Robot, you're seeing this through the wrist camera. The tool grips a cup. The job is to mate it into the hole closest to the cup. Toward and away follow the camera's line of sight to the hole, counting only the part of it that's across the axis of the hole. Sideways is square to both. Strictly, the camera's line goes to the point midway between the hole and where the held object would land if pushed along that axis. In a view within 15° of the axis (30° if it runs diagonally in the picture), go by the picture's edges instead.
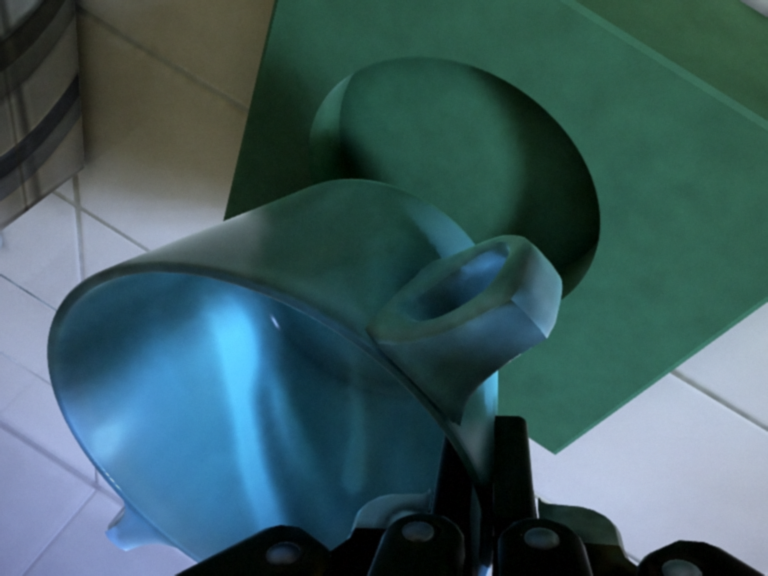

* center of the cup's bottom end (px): [377, 288]
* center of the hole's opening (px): [442, 203]
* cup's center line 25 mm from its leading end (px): [338, 346]
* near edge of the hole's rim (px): [522, 90]
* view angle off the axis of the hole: 43 degrees
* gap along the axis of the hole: 14 mm
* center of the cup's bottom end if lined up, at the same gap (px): [419, 236]
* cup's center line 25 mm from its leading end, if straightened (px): [331, 353]
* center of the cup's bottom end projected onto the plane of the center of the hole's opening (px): [399, 256]
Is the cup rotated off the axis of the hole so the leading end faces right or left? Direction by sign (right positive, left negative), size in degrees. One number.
-1
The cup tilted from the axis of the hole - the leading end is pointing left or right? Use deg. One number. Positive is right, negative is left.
-1
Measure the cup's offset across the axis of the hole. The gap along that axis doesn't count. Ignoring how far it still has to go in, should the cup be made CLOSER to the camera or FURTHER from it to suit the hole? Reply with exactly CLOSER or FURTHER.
CLOSER
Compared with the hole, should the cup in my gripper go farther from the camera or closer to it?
It should go closer to the camera.
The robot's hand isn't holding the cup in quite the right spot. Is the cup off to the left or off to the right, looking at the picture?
It's off to the left.
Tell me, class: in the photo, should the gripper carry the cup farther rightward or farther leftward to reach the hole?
It should carry it farther rightward.
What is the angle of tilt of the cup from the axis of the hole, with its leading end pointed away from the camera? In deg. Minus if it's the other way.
9
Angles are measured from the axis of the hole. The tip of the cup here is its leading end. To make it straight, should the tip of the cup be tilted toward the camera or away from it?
The tip should be tilted 9° toward the camera.
